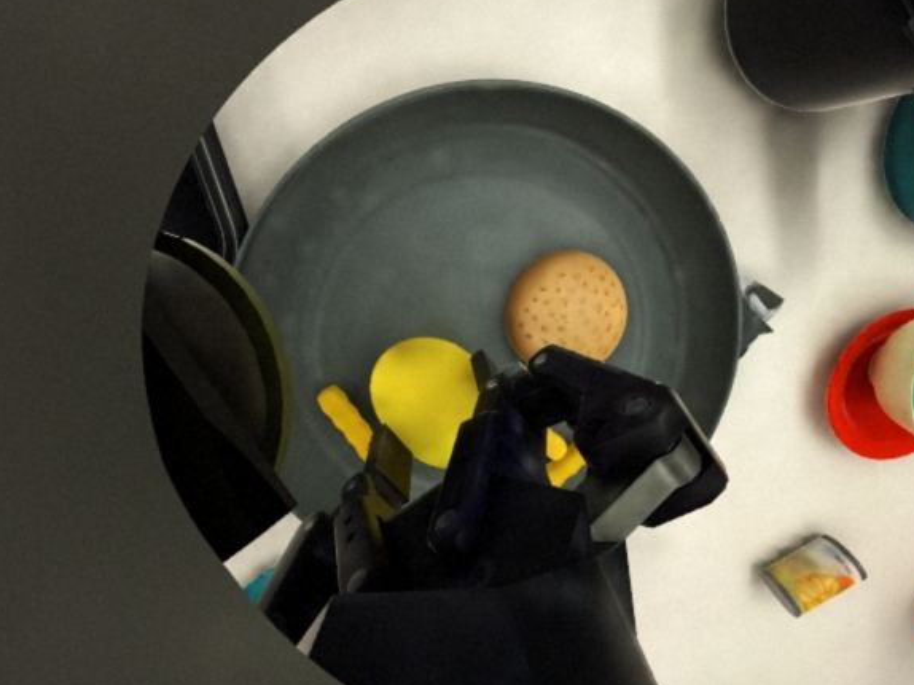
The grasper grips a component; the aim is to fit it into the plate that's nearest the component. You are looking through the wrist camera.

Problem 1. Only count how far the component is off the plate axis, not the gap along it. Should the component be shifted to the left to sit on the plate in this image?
No
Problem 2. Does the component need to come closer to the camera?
Yes.
